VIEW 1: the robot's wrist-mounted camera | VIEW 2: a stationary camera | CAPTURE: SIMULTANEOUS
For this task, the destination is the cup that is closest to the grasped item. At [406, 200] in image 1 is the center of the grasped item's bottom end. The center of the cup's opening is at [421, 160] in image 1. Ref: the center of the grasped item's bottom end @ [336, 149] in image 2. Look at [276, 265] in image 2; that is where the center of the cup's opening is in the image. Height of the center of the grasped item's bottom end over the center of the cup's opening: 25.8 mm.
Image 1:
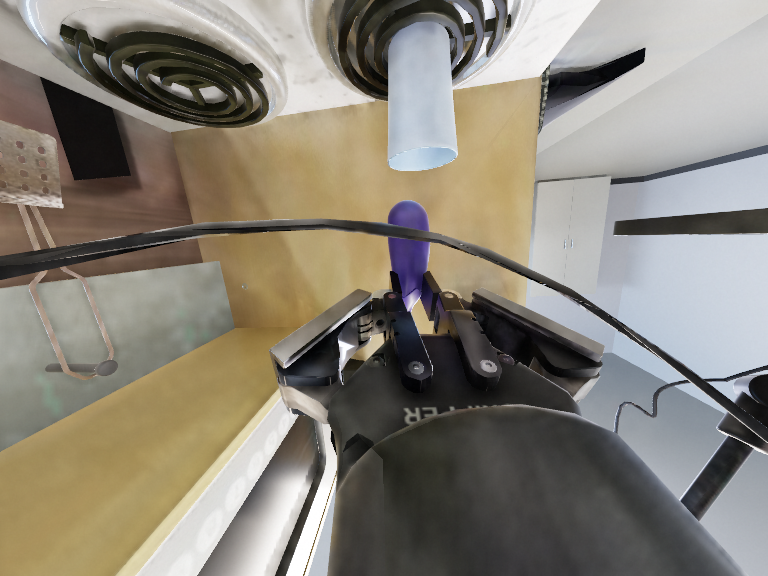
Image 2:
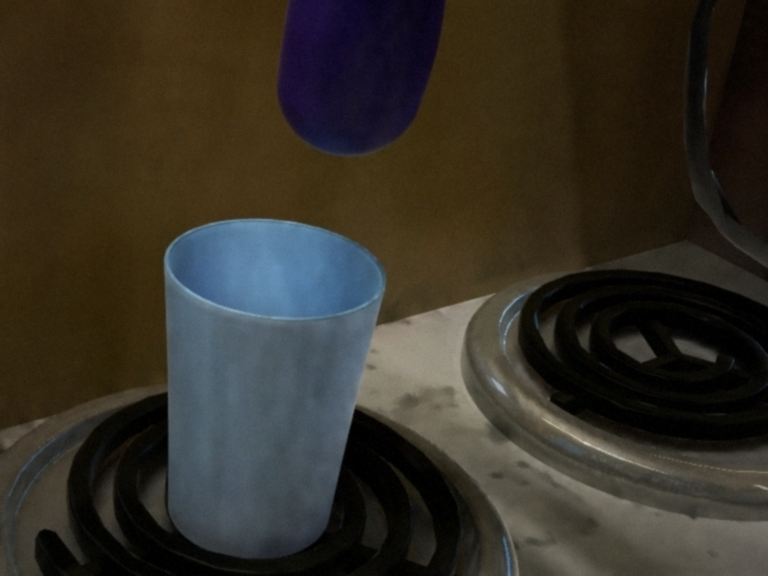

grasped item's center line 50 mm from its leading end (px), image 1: [409, 268]
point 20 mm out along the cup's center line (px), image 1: [422, 190]
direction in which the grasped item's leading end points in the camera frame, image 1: [-0.06, -0.99, -0.13]
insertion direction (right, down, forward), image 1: [-0.07, -0.97, -0.21]
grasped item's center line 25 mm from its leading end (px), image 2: [357, 40]
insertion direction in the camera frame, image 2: [-0.14, 0.88, 0.45]
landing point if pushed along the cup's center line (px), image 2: [322, 257]
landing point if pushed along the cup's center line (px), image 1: [404, 162]
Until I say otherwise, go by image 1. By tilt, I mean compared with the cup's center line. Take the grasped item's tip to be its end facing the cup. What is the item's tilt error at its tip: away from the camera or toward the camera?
The tip is off by 4.8° away from the camera.
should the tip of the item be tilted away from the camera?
no
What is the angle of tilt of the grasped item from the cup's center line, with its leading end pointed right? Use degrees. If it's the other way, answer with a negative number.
0.2
